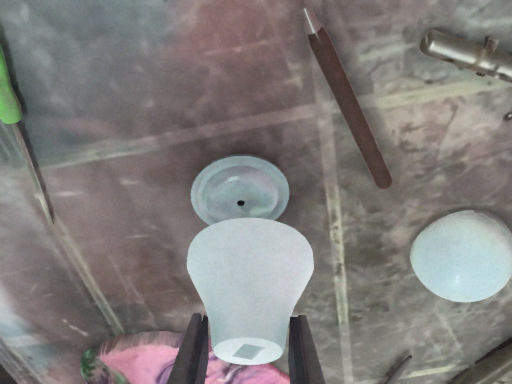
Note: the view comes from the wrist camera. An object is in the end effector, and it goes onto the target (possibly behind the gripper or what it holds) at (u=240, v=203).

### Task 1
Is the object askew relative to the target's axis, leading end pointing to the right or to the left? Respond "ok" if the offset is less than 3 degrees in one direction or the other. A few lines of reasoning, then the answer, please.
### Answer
Leading end at (250, 254)
30 mm back along its center line: (249, 313)
If it were straight, that would be at (254, 305)
The difference has a component of 6.3 px to the left
At about 2.36 px/mm, that's 6.3 / 2.36 = 2.7 mm
Its tail end leans asin(2.7 / 30) = 5° that way, so its leading end points to the right
Answer: Right
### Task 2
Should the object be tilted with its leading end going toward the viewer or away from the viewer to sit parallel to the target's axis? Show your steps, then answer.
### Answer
If it were straight, the object would be seen about 46° from end-on
It's seen about 57° from end-on
Its tail end leans 57 - 46 = 11° away from the viewer, so its leading end points toward the viewer
Answer: Away
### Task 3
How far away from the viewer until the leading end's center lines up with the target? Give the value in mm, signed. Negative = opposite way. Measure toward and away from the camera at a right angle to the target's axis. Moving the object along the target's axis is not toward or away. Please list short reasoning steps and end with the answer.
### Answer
Leading end at (250, 254), target at (240, 203)
Gap along the axis ≈ 28.5 mm
Pushed straight on, it lands at (247, 214)
Its miss has a component of 11.4 px away from the viewer
Scale that way ≈ 1.49 px/mm
Offset = 11.4 / 1.49 = 7.7 mm
Answer: -7.7
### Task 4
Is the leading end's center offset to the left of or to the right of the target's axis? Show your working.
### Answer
Leading end at (250, 254), target at (240, 203)
Gap along the axis ≈ 28.5 mm
Pushed straight on, it lands at (247, 214)
Its miss has a component of 5.6 px to the right
Scale that way ≈ 1.96 px/mm
Offset = 5.6 / 1.96 = 2.9 mm
Answer: Right
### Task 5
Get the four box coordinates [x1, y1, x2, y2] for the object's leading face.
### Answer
[189, 216, 312, 285]
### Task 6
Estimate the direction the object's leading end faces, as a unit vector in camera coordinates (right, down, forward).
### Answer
[0.01, -0.76, 0.65]
